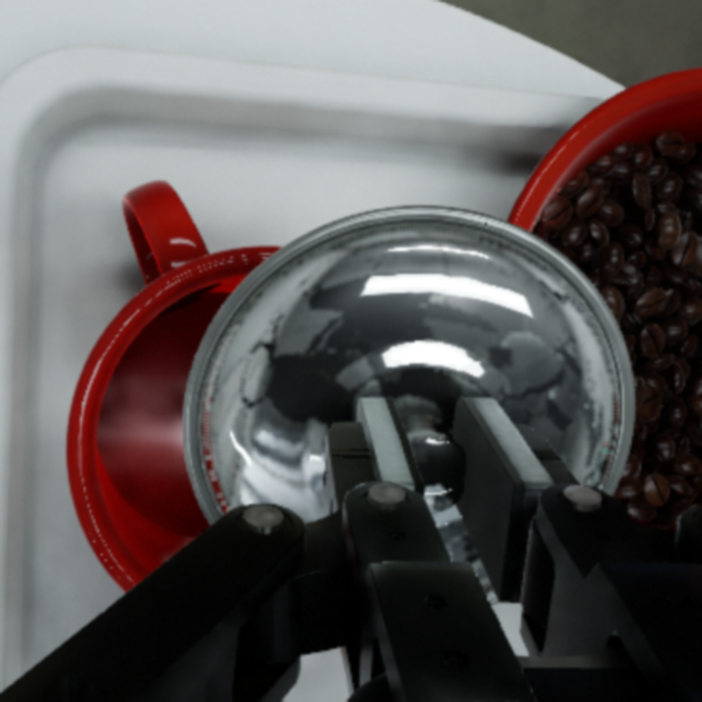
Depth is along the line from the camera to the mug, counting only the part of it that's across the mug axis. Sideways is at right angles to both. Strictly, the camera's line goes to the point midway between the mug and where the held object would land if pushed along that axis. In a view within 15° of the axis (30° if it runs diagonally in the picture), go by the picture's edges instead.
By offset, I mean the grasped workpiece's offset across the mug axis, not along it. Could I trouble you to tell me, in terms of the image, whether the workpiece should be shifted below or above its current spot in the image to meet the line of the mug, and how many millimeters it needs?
Below, 13.3 mm
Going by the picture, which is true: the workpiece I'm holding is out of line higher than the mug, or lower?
higher
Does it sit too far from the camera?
Yes.
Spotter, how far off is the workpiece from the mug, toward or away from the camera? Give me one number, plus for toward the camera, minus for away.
-21.8 mm
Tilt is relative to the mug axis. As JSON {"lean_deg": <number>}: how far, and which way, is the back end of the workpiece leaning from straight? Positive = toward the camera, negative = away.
{"lean_deg": 4}
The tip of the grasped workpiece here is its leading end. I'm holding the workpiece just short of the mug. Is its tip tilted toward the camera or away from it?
Away from the camera.
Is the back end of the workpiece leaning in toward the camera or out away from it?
toward
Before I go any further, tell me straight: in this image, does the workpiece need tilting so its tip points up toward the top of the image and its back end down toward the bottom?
No
